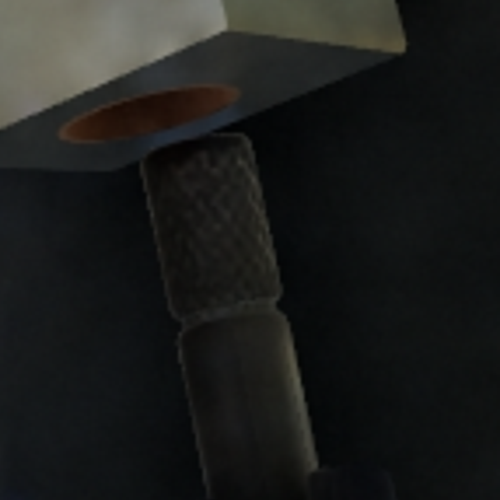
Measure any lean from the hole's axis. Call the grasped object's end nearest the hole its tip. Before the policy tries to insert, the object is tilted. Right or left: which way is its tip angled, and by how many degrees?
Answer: Right, 2 degrees
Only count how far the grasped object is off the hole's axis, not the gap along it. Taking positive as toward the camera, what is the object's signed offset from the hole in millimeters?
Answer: -8 mm
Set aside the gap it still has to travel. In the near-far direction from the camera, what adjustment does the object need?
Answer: Move it nearer the camera.
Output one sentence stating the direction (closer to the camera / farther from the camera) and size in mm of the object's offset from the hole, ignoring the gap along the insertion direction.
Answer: The object is 8 mm farther from the camera.
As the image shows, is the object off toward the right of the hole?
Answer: Yes
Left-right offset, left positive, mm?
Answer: -3 mm
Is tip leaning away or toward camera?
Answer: toward
